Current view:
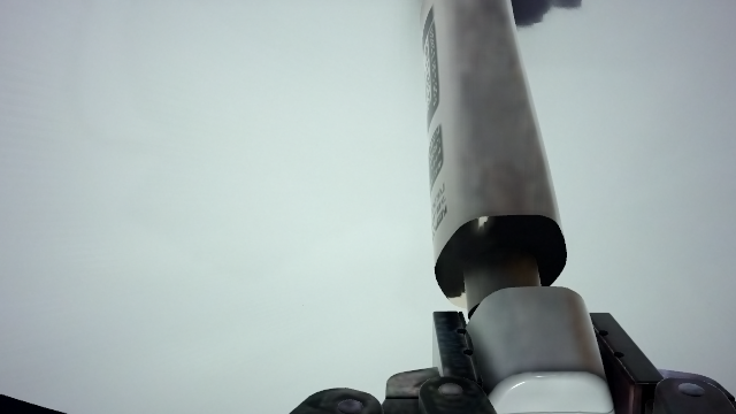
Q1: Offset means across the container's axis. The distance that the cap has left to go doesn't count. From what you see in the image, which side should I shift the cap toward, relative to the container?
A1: The left
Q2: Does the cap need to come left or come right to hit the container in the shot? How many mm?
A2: Left, 2.8 mm
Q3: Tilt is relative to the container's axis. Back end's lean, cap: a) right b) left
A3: a
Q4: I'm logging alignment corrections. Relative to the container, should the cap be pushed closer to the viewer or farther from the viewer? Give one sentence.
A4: It should be pushed closer to the viewer.
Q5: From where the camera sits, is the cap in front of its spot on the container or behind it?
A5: behind
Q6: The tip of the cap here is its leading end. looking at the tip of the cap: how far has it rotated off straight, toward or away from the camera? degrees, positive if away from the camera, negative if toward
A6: +16°
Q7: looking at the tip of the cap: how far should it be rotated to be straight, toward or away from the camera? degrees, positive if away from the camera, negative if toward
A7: -16°
